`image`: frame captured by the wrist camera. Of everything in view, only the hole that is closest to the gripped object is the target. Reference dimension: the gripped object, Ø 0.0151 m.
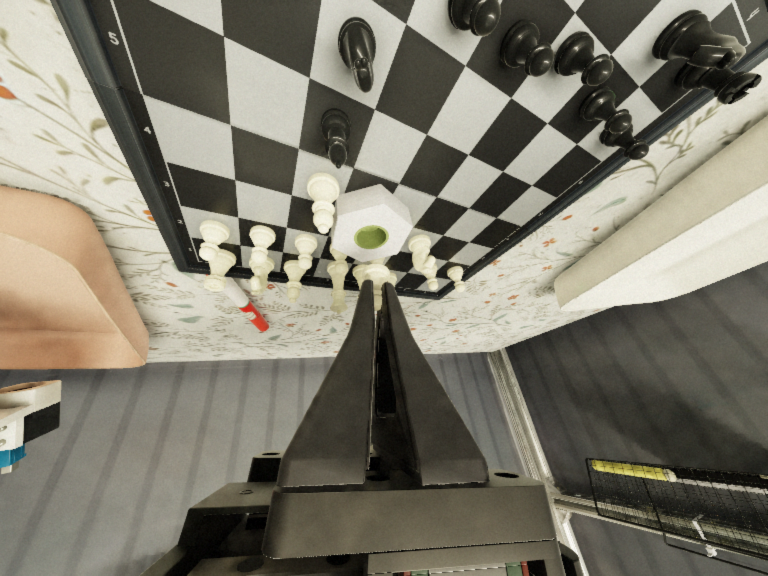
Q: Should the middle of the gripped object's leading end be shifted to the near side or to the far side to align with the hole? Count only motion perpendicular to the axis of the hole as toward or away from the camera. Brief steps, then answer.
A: Leading end at (376, 272), hole at (371, 237)
Gap along the axis ≈ 29.0 mm
Pushed straight in, it lands at (370, 233)
Its miss has a component of 4.6 px to the near side
Scale that way ≈ 1.1 px/mm
Offset = 4.6 / 1.1 = 4.2 mm
=> Far side
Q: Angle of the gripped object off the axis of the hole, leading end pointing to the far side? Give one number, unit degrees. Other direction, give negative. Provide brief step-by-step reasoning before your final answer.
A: If it were straight, the gripped object would be seen about 57° from end-on
It's seen about 49° from end-on
Its back end leans 57 - 49 = 8° to the near side, so its leading end points to the far side
=> 8
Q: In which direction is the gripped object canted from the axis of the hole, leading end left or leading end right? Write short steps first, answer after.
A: Leading end at (376, 272)
20 mm back along its center line: (375, 302)
If it were straight, that would be at (380, 305)
The difference has a component of 4.1 px left
At about 1.97 px/mm, that's 4.1 / 1.97 = 2.1 mm
Its back end leans asin(2.1 / 20) = 6° that way, so its leading end points right
=> Right
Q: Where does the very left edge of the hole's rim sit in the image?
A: (356, 239)
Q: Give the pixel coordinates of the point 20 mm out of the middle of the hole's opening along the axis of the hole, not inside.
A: (374, 263)
